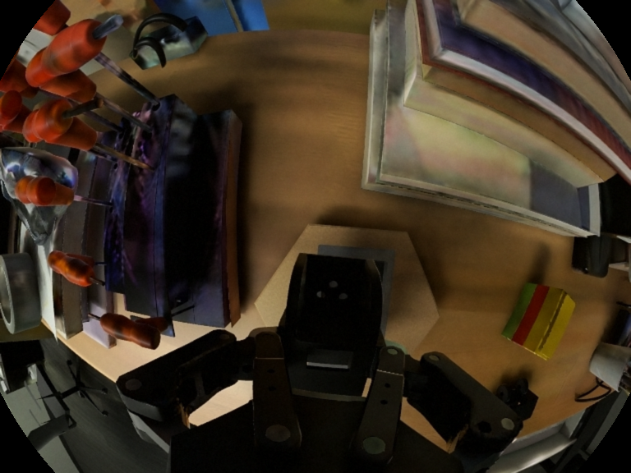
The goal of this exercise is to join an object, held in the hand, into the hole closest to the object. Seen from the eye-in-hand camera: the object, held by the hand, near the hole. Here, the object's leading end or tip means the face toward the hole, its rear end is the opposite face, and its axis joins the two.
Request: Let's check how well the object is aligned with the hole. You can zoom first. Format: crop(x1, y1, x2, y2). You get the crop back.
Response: crop(210, 170, 440, 400)
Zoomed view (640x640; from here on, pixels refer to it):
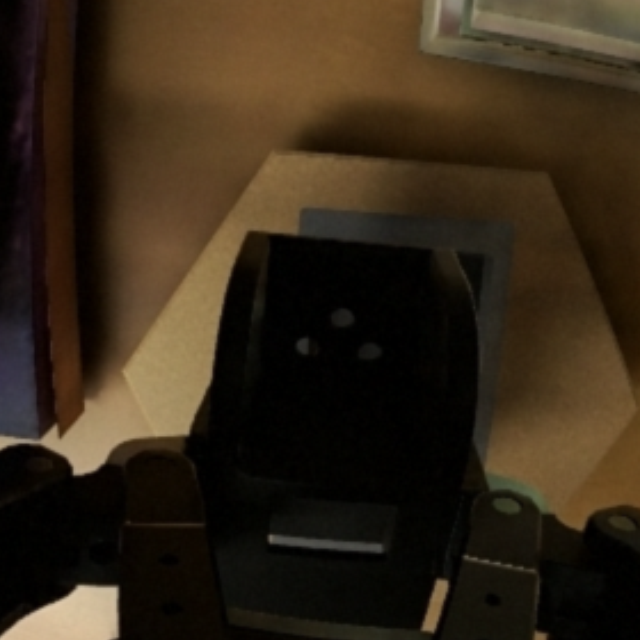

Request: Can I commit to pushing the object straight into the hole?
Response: No. Tilt the object's rear end 3° right and 13° closer to the camera, pivoting on its leading end. Shift the object 15.1 mm right and 10.3 mm farther from the camera. Then push it straight in.

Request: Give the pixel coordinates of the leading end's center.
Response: (331, 404)

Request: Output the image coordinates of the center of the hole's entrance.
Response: (391, 399)

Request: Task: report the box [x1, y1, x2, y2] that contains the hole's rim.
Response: [290, 240, 494, 537]

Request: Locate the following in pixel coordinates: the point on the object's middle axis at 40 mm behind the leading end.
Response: (326, 511)

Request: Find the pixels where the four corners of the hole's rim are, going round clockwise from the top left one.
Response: (316, 240), (494, 254), (455, 537), (290, 527)

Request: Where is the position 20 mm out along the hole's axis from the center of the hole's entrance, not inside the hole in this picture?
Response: (397, 422)

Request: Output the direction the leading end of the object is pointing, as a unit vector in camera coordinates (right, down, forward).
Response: [0.07, -0.20, 0.98]

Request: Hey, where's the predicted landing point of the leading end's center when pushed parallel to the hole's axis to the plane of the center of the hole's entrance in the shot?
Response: (331, 373)
